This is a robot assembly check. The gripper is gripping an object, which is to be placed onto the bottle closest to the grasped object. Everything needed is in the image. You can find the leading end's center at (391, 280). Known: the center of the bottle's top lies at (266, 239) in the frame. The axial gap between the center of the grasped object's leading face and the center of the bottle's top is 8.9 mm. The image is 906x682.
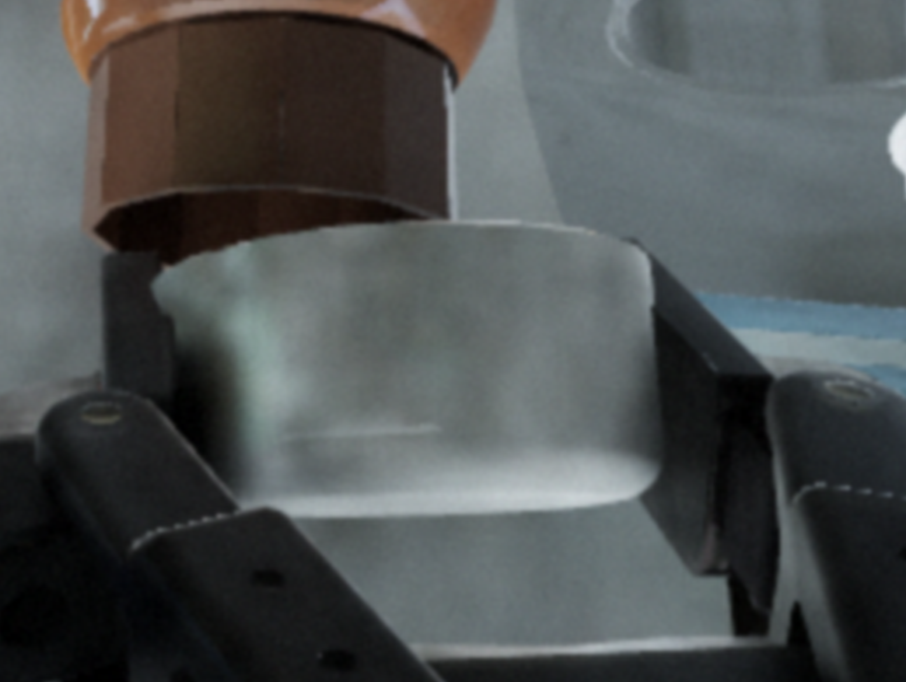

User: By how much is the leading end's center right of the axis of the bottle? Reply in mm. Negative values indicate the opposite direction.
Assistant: 15
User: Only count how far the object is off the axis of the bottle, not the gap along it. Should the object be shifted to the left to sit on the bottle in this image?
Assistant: Yes
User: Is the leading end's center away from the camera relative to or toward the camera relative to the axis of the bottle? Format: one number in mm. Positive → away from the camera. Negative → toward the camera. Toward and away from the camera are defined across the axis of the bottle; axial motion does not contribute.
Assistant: -18
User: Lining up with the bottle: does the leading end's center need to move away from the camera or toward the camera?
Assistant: Away
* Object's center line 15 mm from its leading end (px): (402, 417)
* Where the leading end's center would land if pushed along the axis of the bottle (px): (390, 204)
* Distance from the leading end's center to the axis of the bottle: 23 mm
